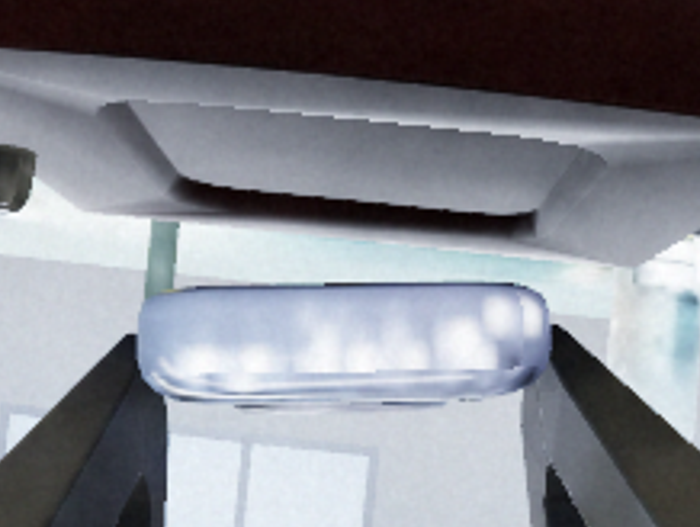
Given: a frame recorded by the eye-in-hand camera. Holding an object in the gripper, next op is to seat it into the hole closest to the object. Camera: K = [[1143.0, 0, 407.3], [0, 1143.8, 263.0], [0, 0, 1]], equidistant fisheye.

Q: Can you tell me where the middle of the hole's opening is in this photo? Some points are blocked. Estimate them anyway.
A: (352, 183)

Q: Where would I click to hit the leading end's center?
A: (339, 303)

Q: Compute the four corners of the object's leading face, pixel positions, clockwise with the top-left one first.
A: (125, 284), (564, 276), (486, 315), (181, 321)

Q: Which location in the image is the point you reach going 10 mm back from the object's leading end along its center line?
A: (341, 398)

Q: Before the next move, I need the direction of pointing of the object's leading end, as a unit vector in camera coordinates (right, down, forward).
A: [-0.03, -0.99, 0.12]

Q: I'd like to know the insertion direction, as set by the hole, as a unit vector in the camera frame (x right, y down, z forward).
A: [0.10, -0.98, 0.14]

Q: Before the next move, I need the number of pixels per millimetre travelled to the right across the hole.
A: 9.4

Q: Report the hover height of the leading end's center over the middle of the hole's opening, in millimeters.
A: 13

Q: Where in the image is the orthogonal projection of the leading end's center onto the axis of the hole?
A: (339, 302)

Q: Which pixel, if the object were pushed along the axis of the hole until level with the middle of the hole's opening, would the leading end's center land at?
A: (352, 184)

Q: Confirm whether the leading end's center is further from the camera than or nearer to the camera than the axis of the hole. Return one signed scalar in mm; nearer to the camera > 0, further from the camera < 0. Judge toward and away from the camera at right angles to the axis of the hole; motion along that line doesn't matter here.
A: 0

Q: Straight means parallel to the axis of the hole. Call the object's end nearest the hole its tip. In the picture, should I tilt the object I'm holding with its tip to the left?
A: No

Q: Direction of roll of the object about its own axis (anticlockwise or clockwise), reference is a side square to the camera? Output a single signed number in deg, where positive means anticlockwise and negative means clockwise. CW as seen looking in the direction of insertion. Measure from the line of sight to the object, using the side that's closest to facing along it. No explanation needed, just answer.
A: -2

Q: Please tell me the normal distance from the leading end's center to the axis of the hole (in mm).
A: 0
